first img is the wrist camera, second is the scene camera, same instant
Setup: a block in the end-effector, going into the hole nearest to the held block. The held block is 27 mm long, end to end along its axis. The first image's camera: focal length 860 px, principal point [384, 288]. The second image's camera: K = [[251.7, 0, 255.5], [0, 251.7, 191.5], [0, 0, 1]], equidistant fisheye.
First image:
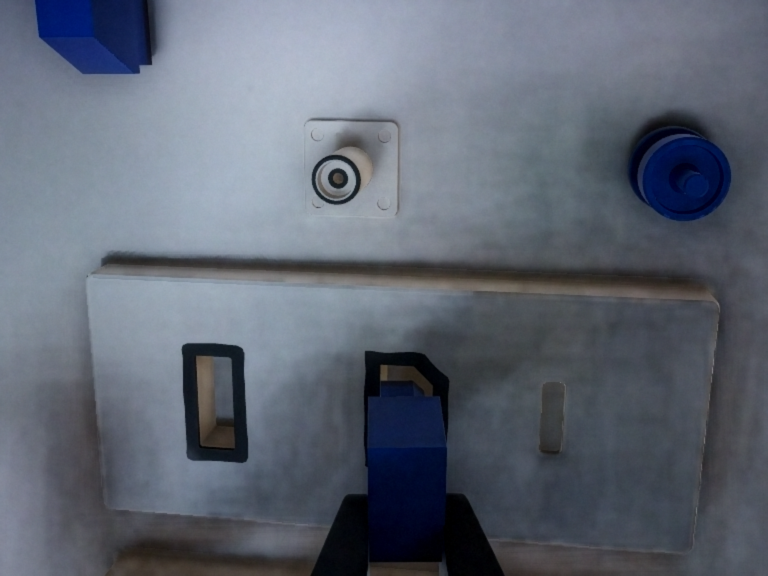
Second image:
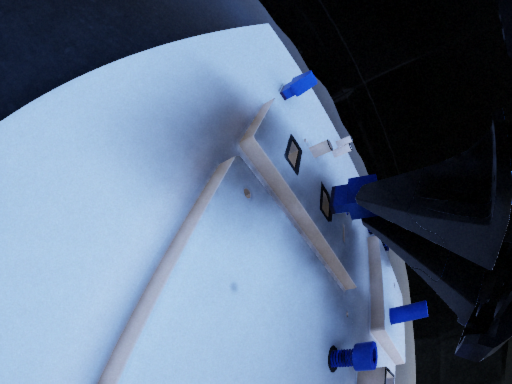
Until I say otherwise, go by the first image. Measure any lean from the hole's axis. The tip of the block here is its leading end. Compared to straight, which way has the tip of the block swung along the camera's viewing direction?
Toward the camera
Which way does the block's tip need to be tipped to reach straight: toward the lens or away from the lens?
Away from the lens, by 3.6°.
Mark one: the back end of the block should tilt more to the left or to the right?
left
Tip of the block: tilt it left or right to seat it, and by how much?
Right by 8.9°
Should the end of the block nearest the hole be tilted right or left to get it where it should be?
right
